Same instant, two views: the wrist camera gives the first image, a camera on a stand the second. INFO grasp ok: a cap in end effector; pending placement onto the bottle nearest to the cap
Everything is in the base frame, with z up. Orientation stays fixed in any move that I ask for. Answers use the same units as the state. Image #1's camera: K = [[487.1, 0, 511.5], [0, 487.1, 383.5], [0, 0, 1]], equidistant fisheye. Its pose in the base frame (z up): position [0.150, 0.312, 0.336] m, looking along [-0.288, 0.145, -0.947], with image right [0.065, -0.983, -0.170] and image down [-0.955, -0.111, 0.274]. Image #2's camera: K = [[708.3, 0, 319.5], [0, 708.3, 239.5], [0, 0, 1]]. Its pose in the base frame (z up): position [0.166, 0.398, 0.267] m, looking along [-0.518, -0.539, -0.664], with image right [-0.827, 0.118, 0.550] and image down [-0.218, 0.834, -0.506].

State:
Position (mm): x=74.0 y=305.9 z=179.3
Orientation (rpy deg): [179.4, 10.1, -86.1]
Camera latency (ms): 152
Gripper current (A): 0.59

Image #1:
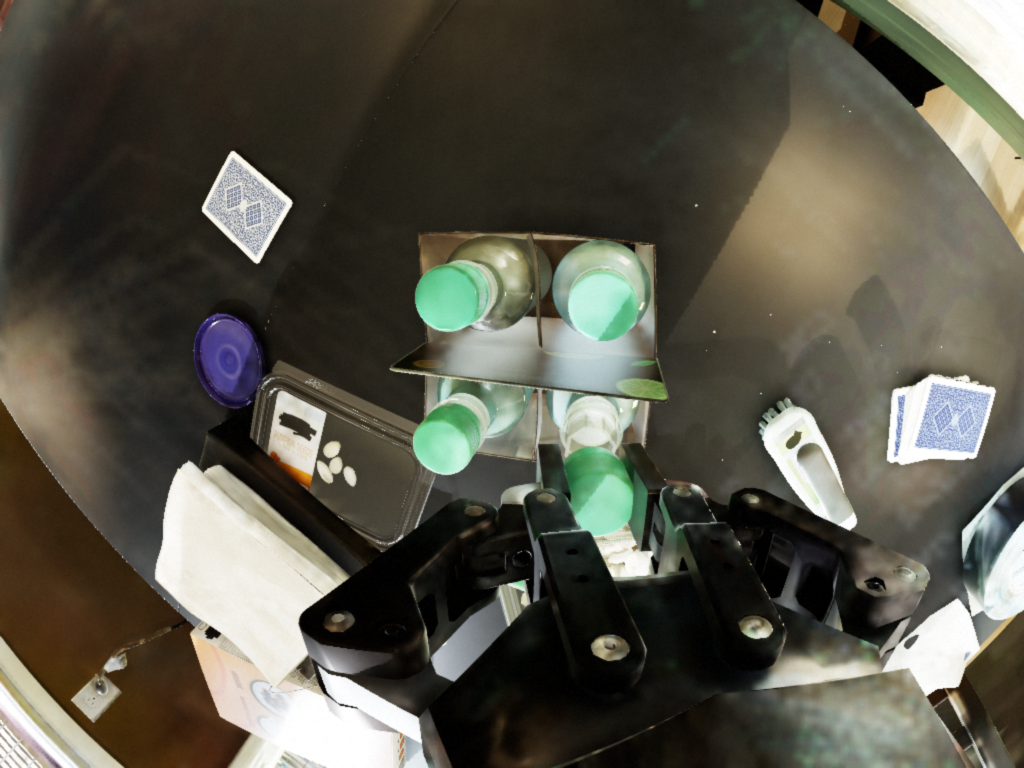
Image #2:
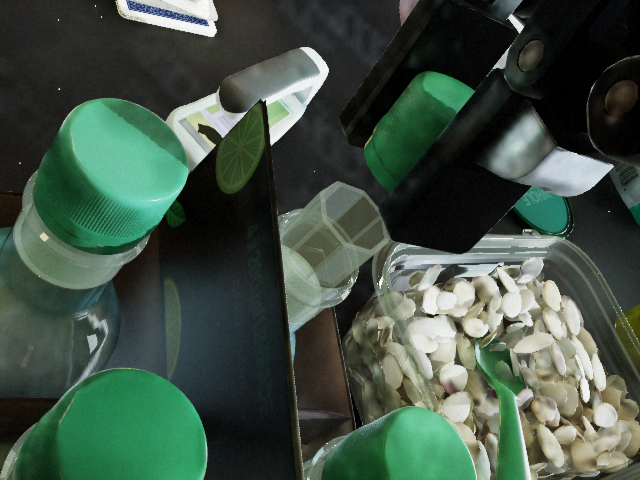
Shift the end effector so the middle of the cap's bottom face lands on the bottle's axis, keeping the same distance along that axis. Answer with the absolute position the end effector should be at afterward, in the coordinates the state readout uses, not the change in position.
x=77.2 y=306.8 z=179.3

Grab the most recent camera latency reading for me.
152 ms
